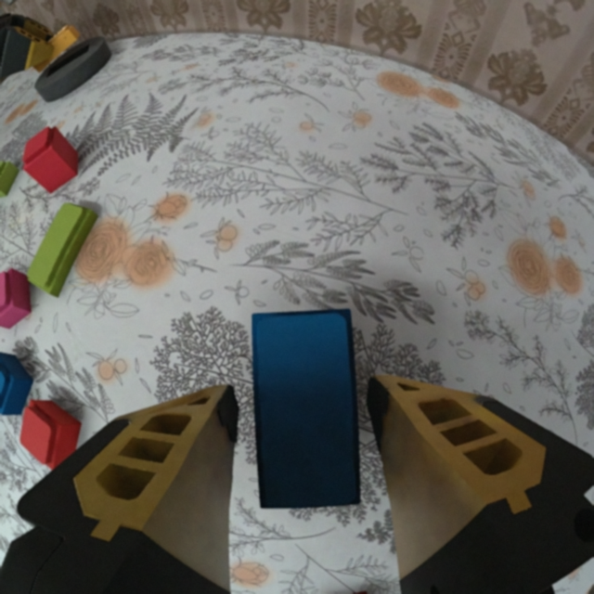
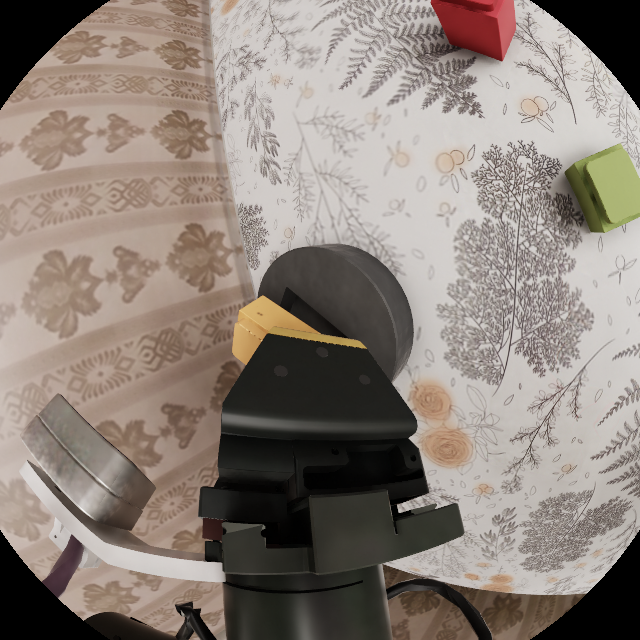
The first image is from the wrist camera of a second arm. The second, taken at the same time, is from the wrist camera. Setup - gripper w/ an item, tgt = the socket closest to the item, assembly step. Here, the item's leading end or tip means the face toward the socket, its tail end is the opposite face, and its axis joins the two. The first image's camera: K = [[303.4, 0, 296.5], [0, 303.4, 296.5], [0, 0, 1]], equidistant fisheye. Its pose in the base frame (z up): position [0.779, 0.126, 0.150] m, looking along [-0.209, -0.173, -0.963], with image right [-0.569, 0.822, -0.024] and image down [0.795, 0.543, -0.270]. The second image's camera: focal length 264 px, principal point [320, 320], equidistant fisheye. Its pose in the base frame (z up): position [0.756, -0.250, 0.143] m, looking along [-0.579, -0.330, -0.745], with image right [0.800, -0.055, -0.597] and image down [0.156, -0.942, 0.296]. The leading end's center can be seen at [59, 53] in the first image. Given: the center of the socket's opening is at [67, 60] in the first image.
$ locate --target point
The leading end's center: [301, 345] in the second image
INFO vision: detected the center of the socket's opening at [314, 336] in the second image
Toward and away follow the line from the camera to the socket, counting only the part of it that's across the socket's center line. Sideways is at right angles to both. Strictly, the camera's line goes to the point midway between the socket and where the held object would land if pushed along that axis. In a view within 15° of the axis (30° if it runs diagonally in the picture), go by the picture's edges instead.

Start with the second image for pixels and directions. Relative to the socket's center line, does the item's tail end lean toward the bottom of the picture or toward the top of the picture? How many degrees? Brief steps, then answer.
Leading end at [301, 345]
10 mm back along its center line: [291, 355]
If it were straight, that would be at [289, 352]
The difference has a component of 3.7 px toward the bottom of the picture
At about 1.87 px/mm, that's 3.7 / 1.87 = 2.0 mm
Its tail end leans asin(2.0 / 10) = 12° that way, so its leading end points toward the top of the picture
=> 12° down
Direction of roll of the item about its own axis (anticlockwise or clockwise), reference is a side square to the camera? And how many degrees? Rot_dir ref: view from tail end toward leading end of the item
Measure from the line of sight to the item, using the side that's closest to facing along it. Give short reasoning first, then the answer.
Across its leading end, its midline runs from [258, 315] to [348, 377]
Square to the camera, that would run from [262, 305] to [341, 385]
So it's rolled about 16° anticlockwise
=> 16° anticlockwise
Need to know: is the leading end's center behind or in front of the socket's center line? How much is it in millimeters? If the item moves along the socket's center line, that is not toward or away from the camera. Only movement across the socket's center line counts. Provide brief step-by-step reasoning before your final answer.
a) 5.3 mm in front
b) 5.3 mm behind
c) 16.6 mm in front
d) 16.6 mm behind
The second image: leading end at [301, 345], socket at [314, 336]
The first image: leading end at [59, 53], socket at [67, 60]
Let g be the gap along the axis, d the offset away from the second image's camera, and s the offset downward in the second image
s ≈ 0.9 mm
In the second image it looks 8.7 mm out along the axis: 0.7 g + 0.71 d = 8.7
In the first image it looks 16.2 mm out along the axis: 0.96 g + 0.2 d + 0.17 s = 16.2
Solving: g = 17.8 mm, d = -5.3 mm
=> a
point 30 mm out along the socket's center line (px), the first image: [57, 44]
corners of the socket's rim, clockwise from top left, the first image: [49, 69], [89, 43], [88, 51], [46, 78]
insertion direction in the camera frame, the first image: [0.02, 0.27, 0.96]
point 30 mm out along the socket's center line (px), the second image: [280, 355]
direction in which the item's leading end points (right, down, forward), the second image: [0.49, -0.46, 0.74]
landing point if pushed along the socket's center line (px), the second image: [320, 334]
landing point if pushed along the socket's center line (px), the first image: [65, 62]
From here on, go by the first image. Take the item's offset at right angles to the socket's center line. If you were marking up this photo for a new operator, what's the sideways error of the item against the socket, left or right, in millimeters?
Left, 4.2 mm
